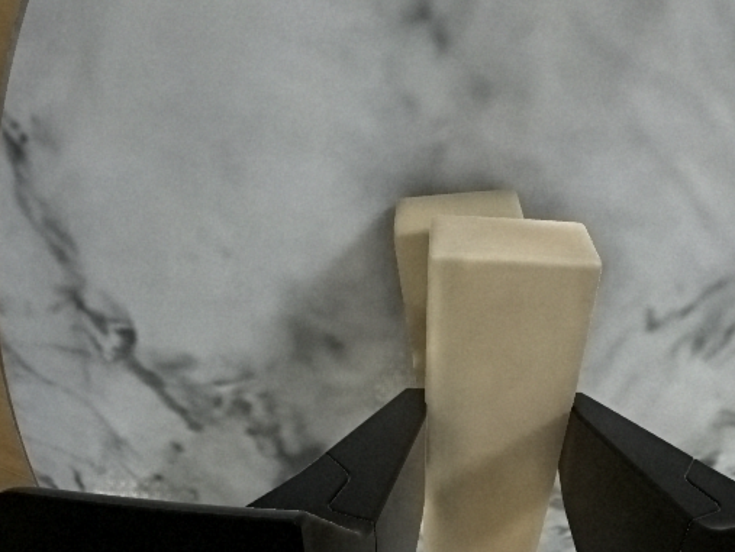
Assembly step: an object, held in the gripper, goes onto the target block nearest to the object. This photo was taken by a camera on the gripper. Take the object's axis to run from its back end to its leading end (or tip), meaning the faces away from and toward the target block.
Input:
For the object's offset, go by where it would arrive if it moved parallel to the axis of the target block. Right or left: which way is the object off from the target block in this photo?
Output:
It's off to the right.

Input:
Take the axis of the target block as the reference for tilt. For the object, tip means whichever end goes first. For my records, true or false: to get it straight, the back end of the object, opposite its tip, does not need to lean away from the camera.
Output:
False

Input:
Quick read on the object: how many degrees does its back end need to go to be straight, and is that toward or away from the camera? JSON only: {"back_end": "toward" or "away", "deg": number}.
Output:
{"back_end": "away", "deg": 4}

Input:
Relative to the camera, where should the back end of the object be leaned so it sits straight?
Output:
Away from the camera

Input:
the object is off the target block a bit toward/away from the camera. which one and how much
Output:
toward, 6.6 mm

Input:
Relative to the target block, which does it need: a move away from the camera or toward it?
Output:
away

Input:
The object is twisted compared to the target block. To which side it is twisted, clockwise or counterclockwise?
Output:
Clockwise

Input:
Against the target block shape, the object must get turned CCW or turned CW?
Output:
CCW

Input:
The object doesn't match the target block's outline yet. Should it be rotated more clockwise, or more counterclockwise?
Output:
It should be rotated more counterclockwise.
